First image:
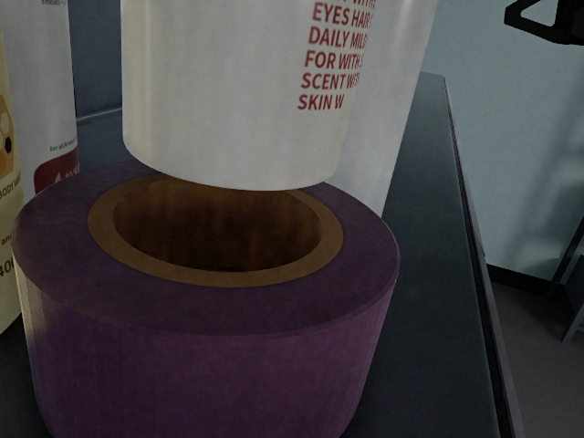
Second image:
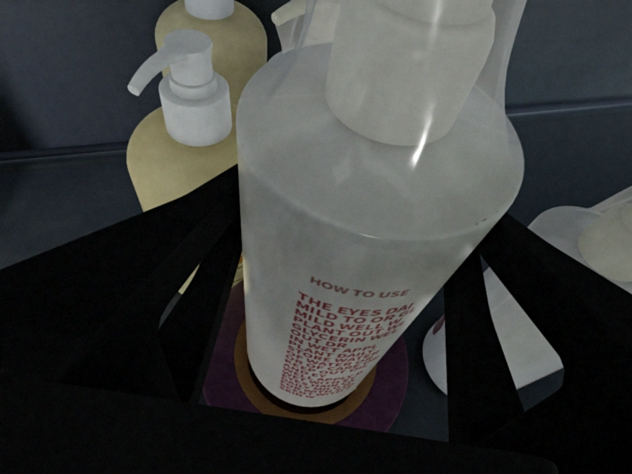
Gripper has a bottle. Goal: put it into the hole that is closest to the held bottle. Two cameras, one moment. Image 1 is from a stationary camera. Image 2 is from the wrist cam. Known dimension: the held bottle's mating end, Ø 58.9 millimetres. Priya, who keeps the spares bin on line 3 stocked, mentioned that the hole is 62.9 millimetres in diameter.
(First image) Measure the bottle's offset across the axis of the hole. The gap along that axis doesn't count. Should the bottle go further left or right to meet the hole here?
left
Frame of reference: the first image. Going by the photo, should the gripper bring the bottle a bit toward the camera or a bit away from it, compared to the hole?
A bit away from the camera, 3.0 mm.
